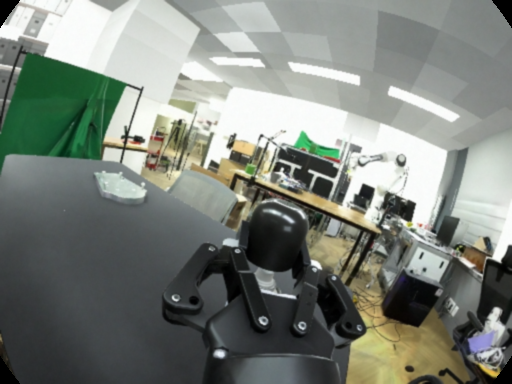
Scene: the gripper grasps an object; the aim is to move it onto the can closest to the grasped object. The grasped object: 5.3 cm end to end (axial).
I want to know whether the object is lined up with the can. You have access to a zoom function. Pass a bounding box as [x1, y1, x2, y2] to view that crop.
[210, 180, 320, 290]
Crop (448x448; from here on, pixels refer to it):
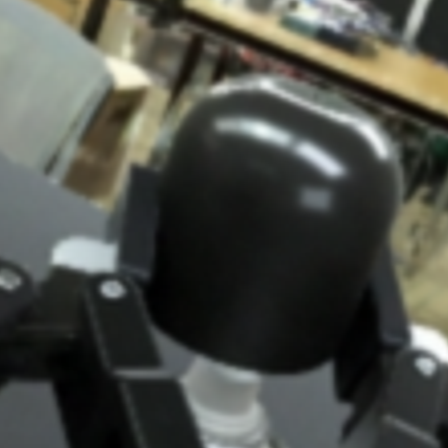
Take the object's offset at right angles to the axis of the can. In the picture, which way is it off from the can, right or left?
left
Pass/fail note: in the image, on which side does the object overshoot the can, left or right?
Left
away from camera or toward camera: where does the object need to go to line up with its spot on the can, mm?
away from camera, 5.1 mm
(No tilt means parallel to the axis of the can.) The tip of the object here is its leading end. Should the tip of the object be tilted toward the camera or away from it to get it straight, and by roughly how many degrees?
Toward the camera, 3°
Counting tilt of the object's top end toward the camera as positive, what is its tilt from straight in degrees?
3°
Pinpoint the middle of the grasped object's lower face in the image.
(231, 305)
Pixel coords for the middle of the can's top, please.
(230, 364)
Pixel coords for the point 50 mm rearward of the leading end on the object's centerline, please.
(311, 110)
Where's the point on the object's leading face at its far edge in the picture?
(250, 262)
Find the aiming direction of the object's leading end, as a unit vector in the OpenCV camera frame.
[-0.32, 0.92, 0.22]
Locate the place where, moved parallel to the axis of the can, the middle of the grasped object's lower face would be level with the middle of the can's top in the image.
(206, 365)
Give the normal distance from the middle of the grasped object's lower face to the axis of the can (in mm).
7.3 mm
